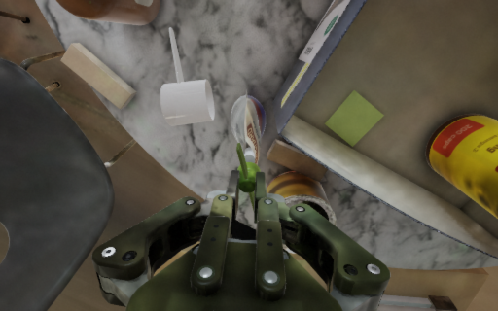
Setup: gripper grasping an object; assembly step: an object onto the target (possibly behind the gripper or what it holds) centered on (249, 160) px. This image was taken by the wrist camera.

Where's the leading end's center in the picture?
[249, 169]
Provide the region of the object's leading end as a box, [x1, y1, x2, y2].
[238, 160, 259, 177]
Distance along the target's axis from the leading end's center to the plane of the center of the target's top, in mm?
7.5 mm
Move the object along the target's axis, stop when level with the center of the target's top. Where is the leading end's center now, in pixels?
[249, 165]
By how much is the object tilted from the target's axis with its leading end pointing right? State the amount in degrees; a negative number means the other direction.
0.1
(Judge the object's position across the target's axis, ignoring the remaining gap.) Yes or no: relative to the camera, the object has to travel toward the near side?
Yes
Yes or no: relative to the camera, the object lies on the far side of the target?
Yes
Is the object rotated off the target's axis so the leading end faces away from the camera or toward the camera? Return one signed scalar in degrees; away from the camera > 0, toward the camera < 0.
-10.6
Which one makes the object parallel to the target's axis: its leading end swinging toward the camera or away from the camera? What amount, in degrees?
10.6° away
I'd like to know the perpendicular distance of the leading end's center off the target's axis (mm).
4.6
